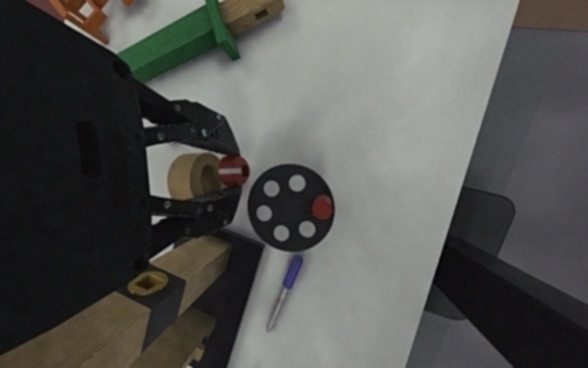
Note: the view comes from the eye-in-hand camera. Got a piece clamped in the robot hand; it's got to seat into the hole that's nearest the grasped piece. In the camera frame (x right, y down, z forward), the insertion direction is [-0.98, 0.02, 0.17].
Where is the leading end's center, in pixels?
(227, 171)

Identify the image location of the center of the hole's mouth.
(211, 181)

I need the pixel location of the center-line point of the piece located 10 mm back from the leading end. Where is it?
(235, 170)

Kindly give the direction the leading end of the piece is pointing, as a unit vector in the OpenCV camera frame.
[-0.95, 0.01, 0.30]

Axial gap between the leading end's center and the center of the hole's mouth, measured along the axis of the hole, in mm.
20.8 mm

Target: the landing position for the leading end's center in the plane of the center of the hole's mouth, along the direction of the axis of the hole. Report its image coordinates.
(210, 171)

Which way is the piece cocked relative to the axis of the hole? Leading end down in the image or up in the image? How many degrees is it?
0 degrees

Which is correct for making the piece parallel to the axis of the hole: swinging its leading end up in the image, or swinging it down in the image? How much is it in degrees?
0 degrees

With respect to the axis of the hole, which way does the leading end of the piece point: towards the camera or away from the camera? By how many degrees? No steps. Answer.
8 degrees away

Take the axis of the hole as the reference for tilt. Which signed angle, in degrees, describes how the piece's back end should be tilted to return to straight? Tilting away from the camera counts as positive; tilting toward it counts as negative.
+8°
